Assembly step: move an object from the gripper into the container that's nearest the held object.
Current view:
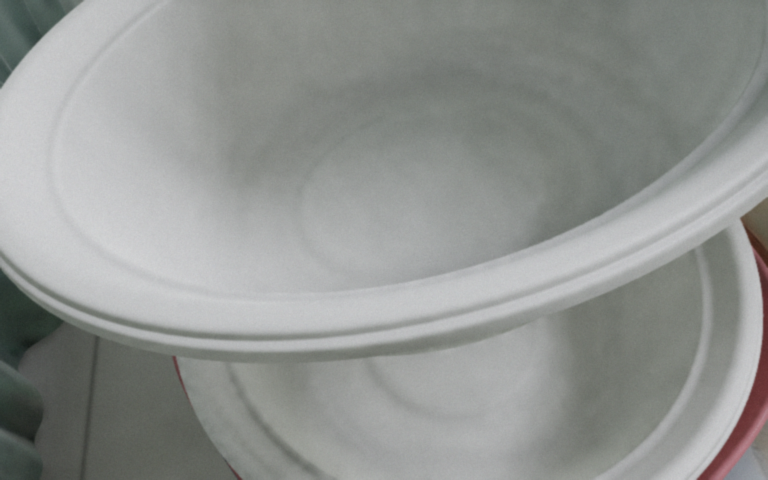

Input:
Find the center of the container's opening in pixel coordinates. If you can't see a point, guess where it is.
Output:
[451, 247]
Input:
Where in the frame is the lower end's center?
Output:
[423, 185]
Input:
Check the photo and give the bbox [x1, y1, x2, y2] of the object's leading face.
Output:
[249, 79, 617, 340]
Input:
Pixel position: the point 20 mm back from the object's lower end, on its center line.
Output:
[404, 109]
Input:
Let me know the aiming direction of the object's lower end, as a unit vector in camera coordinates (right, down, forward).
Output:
[0.23, 0.67, 0.70]
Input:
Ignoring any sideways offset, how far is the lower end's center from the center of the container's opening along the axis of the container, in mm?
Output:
21.7 mm
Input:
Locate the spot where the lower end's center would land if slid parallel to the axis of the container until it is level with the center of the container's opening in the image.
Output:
[427, 242]
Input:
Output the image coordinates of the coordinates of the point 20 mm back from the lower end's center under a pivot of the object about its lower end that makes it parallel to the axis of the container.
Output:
[419, 118]
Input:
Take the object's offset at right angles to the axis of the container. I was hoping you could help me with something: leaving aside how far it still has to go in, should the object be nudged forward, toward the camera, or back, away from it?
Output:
forward
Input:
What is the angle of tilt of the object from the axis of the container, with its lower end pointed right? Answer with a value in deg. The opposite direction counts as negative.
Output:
+8.1
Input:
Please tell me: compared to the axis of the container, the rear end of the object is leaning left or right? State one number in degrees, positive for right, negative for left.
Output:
-8.1
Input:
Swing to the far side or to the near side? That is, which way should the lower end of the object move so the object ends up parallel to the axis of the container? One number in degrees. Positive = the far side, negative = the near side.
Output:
+9.5
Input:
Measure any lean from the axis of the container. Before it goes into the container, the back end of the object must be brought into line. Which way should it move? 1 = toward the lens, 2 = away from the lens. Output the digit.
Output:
1
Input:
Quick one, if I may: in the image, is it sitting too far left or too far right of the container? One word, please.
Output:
left
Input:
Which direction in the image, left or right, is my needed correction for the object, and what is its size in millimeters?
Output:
Right, 5.8 mm
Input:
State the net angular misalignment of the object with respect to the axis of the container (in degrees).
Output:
12.5
